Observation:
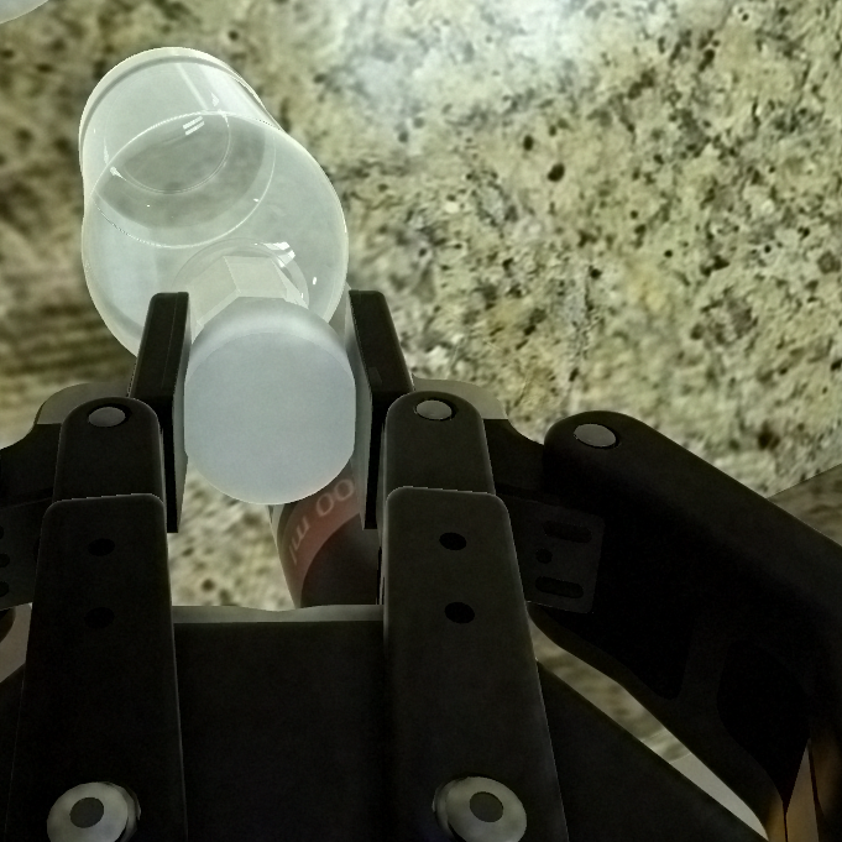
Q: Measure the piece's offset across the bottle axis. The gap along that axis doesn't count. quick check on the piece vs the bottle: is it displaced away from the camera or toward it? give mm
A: away from the camera, 1.9 mm
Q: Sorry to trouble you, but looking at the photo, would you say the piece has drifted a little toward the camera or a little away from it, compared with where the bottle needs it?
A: away
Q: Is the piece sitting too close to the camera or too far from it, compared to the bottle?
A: Too far
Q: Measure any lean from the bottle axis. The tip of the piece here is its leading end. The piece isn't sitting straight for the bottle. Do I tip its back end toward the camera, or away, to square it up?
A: Away
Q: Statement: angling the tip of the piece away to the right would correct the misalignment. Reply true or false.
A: false
